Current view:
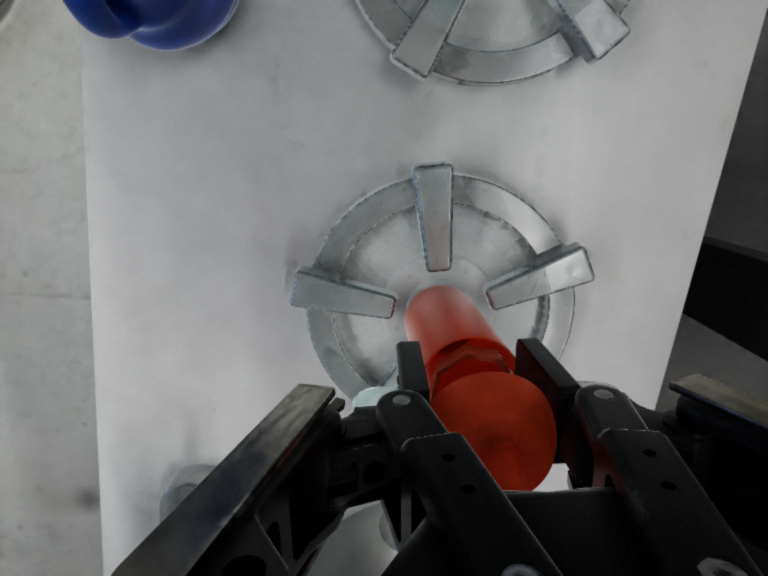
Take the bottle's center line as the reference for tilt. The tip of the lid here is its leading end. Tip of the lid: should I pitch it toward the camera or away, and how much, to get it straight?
Away, 7°
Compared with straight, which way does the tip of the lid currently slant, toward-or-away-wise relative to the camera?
Toward the camera
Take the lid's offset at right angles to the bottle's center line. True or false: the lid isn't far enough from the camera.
True
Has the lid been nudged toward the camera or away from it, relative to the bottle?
Toward it
